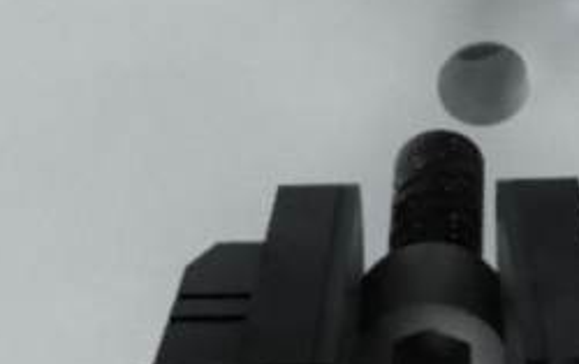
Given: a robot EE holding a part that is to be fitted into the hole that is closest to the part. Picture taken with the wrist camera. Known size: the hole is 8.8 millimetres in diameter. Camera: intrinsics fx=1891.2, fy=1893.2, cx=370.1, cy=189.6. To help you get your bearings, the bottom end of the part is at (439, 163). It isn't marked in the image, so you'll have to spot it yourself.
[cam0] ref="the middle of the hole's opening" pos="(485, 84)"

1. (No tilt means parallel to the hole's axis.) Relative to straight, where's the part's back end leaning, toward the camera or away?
It's leaning away from the camera.

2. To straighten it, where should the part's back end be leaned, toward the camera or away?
It should be leaned toward the camera.

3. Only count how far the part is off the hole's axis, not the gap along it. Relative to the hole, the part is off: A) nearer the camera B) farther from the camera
B

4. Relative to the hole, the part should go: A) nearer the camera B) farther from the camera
A

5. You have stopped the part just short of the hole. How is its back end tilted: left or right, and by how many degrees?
Left, 5.8°

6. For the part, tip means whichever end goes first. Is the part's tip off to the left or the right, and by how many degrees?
The right, 5.8°

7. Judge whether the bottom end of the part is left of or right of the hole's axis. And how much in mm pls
Left, 5.4 mm

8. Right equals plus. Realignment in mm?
5.4 mm

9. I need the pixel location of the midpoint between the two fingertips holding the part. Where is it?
(431, 322)

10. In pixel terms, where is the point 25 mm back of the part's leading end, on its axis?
(431, 338)

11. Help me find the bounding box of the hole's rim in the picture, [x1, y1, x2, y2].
[439, 43, 530, 125]

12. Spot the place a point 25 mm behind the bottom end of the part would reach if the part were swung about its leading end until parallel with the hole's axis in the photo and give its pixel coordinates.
(459, 318)

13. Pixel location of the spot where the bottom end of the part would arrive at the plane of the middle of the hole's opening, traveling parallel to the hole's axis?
(431, 101)

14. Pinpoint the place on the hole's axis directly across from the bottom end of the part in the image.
(495, 145)
